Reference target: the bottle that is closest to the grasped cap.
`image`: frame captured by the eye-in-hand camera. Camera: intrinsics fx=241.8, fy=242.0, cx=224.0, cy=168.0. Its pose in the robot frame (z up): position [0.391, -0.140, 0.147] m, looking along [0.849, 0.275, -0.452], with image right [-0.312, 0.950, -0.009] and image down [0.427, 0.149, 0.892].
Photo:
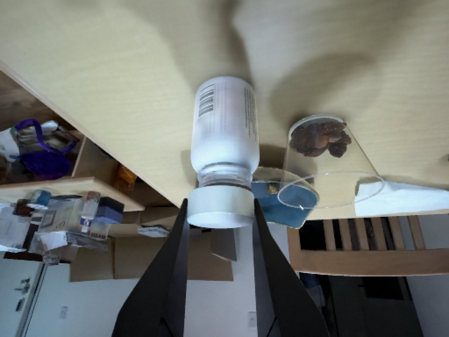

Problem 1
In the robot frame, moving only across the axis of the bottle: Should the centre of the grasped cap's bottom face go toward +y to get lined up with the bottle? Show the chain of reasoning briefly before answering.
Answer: Move to the right ≈ 2.9 mm, along [-0.30, 0.95, 0.00]
Move further from the camera ≈ 1.8 mm, along [0.95, 0.30, 0.00]
y: 2.9 × 0.95 + 1.8 × 0.3 = 3.3 mm
So: yes
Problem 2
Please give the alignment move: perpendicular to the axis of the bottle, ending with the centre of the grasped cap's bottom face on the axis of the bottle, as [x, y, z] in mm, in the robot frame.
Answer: [0.8, 3.3, 0.0]
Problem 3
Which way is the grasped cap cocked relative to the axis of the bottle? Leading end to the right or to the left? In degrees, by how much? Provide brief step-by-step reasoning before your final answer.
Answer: Leading end at [220, 196]
10 mm back along its center line: [220, 211]
If it were straight, that would be at [220, 211]
The difference has a component of 0.1 px to the right
At about 1.52 px/mm, that's 0.1 / 1.52 = 0.1 mm
Its rear end leans asin(0.1 / 10) = 1° that way, so its leading end points to the left
So: left, 1°
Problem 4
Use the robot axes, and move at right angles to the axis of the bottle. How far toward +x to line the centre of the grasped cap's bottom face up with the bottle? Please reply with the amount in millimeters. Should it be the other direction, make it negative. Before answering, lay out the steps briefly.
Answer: Move to the right ≈ 2.9 mm, along [-0.30, 0.95, 0.00]
Move further from the camera ≈ 1.8 mm, along [0.95, 0.30, 0.00]
x: 2.9 × -0.3 + 1.8 × 0.95 = 0.8 mm
So: +0.8
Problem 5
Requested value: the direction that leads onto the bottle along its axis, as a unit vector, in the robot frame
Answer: [0.00, 0.00, -1.00]
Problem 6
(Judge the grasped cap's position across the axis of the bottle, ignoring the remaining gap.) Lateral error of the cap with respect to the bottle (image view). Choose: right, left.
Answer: Left
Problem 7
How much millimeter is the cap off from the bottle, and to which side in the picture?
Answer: 2.9 mm to the left
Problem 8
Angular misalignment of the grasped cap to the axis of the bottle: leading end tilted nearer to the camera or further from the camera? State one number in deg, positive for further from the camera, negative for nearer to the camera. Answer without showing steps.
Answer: -2
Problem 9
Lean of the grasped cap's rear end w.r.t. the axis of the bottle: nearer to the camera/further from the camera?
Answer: further
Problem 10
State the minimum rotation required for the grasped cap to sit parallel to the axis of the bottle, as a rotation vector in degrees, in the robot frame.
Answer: [1, -2, 0]
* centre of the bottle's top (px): [225, 194]
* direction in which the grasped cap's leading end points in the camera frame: [0.00, -0.91, 0.42]
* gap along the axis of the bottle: 2.7 mm
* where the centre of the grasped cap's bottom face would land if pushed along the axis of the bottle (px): [221, 193]
